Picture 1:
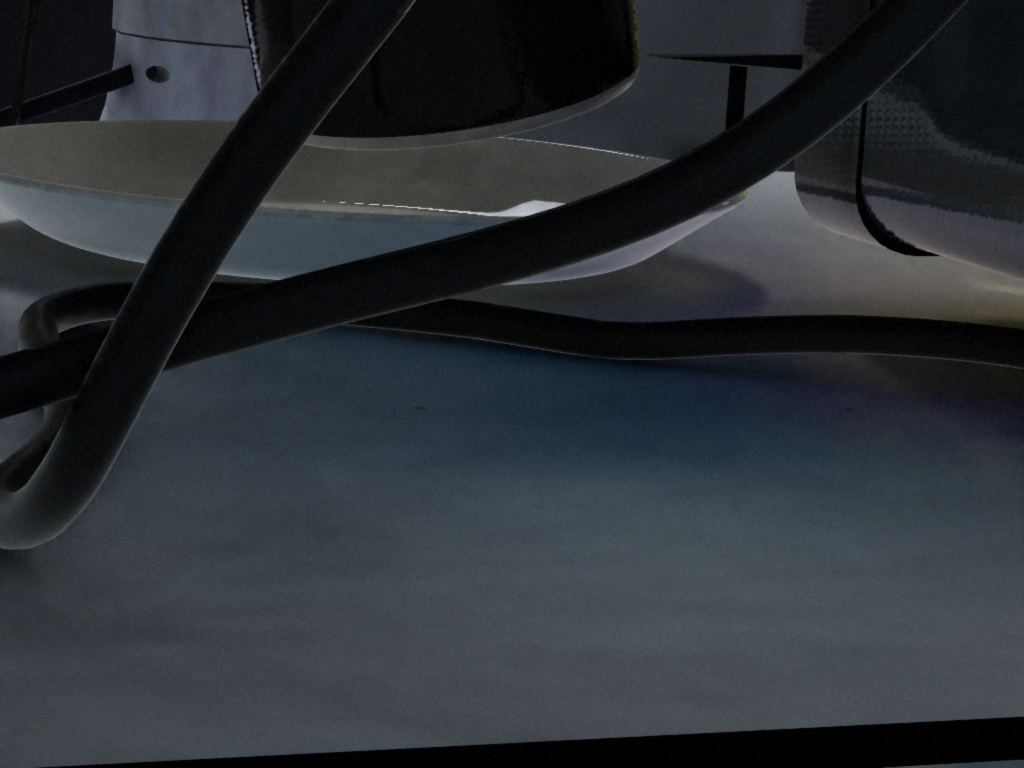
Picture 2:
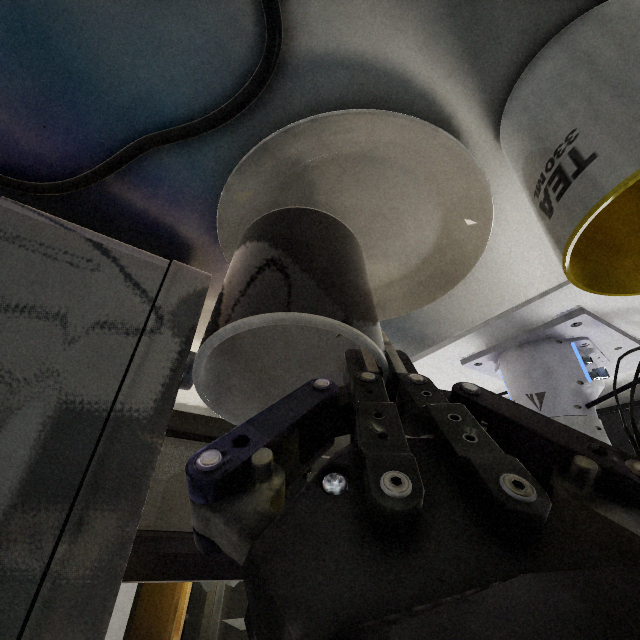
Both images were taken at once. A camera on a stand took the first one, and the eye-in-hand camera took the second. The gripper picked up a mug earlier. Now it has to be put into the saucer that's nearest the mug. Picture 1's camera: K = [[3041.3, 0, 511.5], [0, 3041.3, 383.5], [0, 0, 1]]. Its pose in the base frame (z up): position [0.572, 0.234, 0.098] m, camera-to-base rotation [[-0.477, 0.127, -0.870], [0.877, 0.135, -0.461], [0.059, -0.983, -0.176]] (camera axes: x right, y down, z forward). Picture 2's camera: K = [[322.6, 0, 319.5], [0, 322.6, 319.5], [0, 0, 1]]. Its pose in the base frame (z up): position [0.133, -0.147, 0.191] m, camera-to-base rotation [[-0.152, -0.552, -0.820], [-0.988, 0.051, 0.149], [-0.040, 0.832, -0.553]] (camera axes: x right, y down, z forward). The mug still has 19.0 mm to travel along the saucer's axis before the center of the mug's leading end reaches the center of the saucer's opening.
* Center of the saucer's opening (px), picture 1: [344, 163]
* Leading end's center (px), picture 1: [451, 97]
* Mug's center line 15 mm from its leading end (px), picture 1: [442, 32]
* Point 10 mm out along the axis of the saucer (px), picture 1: [346, 120]
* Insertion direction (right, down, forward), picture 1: [-0.06, 0.98, 0.18]
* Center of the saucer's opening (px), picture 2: [350, 253]
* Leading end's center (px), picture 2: [300, 266]
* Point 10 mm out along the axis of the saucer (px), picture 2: [350, 263]
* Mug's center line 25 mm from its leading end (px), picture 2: [299, 288]
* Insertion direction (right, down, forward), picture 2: [0.04, -0.83, 0.55]
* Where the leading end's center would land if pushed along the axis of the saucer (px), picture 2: [302, 246]
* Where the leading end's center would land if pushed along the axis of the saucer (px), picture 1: [446, 180]

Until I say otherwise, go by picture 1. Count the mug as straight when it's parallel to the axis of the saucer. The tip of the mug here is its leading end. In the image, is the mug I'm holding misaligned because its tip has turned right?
Yes

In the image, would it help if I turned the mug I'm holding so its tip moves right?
No

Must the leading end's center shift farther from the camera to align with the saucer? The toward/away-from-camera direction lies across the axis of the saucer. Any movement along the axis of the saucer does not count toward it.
Yes

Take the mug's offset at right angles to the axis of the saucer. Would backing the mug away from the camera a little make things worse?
No

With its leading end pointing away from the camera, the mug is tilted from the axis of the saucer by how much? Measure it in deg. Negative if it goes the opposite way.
+9.5

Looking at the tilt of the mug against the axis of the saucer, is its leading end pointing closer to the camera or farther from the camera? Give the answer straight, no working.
Farther

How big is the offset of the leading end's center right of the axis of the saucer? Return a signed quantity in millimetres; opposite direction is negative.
+24

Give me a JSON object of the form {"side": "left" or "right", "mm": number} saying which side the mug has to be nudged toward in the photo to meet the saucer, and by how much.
{"side": "left", "mm": 24}
